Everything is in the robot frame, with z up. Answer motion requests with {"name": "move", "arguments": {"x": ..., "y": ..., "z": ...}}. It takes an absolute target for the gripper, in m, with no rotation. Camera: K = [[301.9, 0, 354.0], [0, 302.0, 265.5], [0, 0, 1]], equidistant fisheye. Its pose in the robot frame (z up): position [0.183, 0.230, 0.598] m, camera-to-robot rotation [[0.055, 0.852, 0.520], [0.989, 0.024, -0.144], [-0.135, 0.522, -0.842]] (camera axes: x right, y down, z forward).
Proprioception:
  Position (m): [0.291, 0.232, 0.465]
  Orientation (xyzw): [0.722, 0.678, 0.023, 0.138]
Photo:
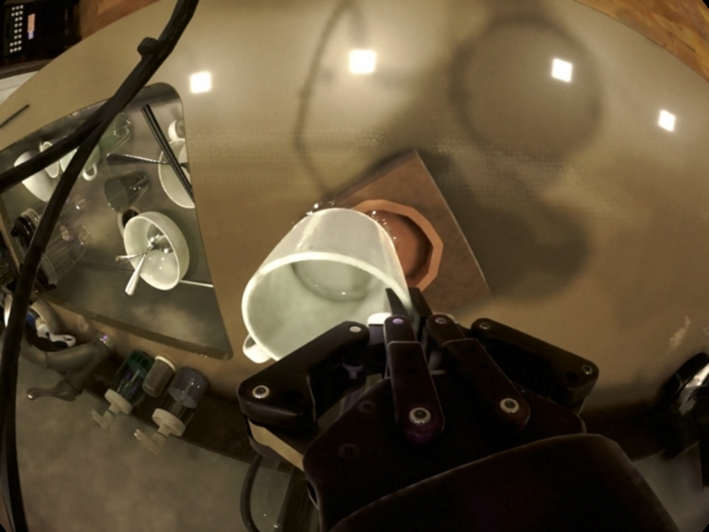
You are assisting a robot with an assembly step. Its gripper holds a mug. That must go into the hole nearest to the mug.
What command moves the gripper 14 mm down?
{"name": "move", "arguments": {"x": 0.291, "y": 0.232, "z": 0.451}}
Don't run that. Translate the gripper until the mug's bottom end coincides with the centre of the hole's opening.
{"name": "move", "arguments": {"x": 0.313, "y": 0.259, "z": 0.429}}
